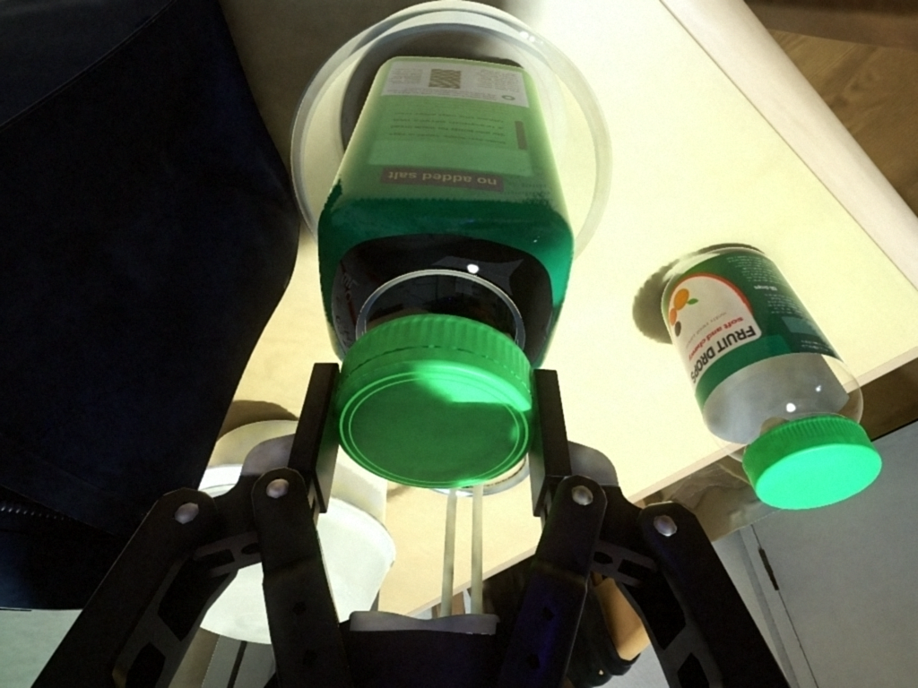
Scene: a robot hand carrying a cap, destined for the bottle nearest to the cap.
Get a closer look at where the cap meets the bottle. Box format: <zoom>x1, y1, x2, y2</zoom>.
<zoom>270, 250, 590, 570</zoom>
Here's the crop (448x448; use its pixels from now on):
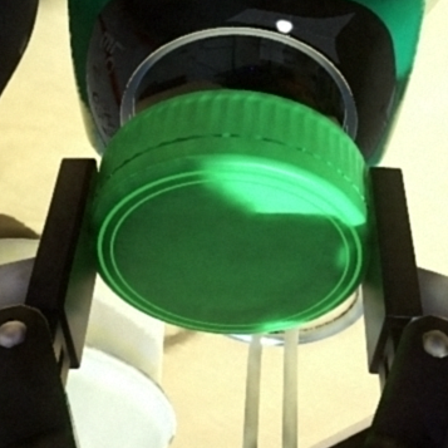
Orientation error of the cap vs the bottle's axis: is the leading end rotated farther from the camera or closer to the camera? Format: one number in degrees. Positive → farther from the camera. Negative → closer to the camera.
0
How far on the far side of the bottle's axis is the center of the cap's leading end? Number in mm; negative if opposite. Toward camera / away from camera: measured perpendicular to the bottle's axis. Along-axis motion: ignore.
1
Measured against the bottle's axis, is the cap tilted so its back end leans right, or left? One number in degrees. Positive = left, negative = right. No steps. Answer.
0
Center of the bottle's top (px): [238, 130]
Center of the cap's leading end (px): [234, 191]
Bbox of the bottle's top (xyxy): [120, 33, 357, 208]
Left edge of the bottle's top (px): [119, 122]
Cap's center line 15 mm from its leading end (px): [230, 246]
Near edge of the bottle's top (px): [244, 33]
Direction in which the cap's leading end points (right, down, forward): [0.02, -0.69, 0.73]
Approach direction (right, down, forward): [0.02, -0.69, 0.73]
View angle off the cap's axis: 48 deg
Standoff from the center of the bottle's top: 19 mm
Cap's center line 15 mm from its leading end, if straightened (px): [230, 245]
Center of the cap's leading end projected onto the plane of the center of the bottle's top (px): [238, 133]
